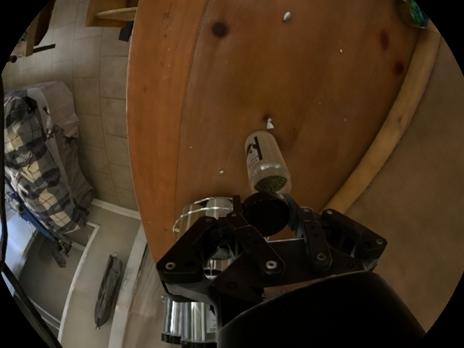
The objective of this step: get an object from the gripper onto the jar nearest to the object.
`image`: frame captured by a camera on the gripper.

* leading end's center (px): (263, 211)
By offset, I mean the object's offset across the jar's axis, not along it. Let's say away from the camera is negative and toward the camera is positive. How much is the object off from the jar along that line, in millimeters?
-6.3 mm
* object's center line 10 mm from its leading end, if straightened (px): (264, 220)
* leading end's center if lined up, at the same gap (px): (275, 204)
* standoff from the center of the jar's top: 18.0 mm
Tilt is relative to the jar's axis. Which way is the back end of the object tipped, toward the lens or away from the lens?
Toward the lens
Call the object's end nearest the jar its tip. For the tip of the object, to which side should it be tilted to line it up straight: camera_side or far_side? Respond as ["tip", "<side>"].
["tip", "camera_side"]
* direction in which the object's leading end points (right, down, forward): [-0.05, -0.44, 0.90]
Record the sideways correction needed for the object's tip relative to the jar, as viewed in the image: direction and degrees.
Right, 6°
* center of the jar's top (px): (272, 190)
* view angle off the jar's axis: 46 degrees
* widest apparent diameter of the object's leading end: 48 px
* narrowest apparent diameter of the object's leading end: 37 px
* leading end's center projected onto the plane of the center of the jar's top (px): (261, 197)
